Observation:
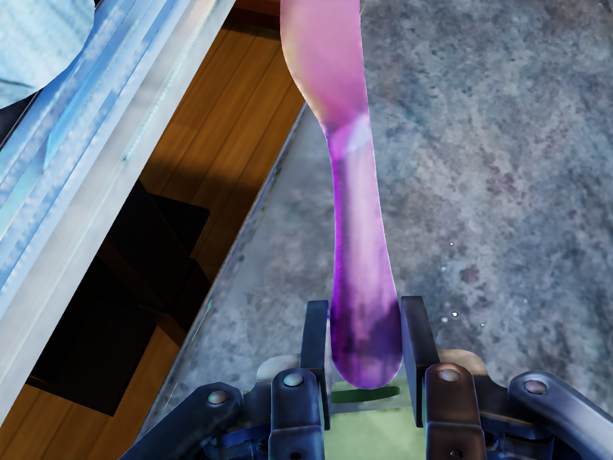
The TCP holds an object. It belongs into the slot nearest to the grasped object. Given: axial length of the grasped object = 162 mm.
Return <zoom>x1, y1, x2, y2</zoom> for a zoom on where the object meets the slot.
<zoom>260, 100, 590, 430</zoom>
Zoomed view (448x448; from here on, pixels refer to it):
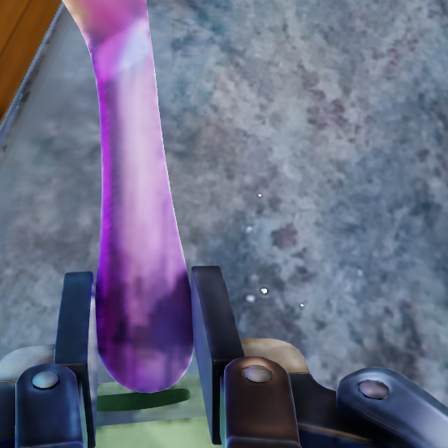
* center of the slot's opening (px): (134, 401)
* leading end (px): (151, 386)
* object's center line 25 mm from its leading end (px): (143, 292)
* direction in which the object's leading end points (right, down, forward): [0.11, 0.95, 0.28]
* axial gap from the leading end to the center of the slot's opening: 4.9 mm
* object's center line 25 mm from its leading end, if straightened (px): (143, 285)
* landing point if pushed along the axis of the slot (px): (153, 406)
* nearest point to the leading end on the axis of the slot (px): (132, 381)

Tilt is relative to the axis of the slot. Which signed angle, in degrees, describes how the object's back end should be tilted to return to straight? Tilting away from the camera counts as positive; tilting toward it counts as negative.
+13°

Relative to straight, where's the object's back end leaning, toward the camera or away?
It's leaning toward the camera.

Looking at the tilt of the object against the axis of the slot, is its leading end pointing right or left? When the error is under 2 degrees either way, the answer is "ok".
ok

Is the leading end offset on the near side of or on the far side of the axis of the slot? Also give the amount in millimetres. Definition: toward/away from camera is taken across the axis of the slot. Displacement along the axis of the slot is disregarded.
5.1 mm to the near side

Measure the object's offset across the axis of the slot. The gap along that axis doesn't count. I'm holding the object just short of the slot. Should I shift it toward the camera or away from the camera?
I should shift it away from the camera.
